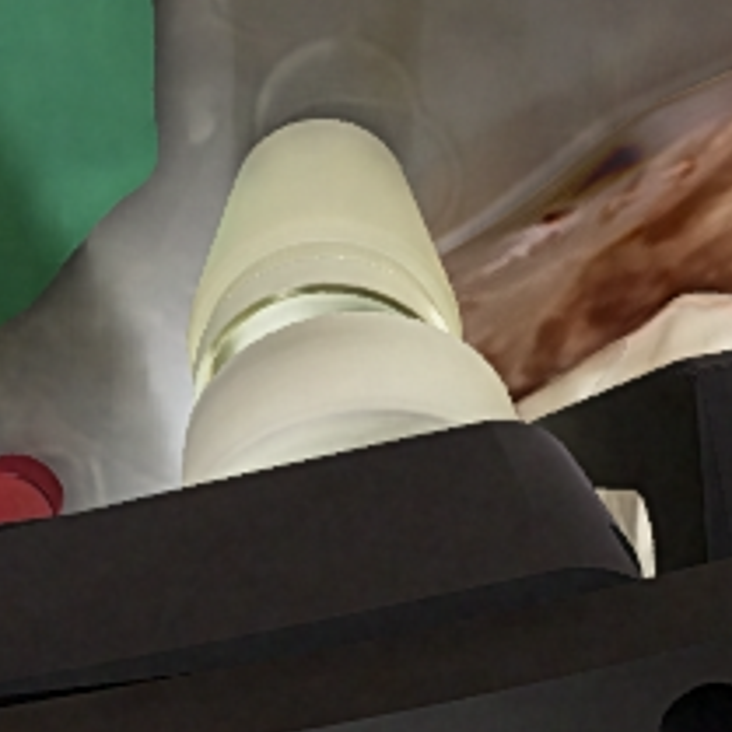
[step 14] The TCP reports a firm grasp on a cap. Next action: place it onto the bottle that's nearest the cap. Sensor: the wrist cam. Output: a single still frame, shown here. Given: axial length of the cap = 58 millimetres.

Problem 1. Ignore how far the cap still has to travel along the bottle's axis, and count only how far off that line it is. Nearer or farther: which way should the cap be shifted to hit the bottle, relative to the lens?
Farther
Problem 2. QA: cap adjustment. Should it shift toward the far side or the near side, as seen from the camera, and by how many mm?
Far side, 2 mm
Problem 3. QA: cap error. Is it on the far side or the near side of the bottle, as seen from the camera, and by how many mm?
Near side, 2 mm
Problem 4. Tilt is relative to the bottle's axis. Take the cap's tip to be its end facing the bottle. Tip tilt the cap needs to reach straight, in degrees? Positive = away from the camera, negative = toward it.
+7°
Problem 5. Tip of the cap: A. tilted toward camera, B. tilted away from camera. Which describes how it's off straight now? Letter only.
A
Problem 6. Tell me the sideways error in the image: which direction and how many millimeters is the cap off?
Right, 4 mm
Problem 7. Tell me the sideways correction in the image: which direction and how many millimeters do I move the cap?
Left, 4 mm
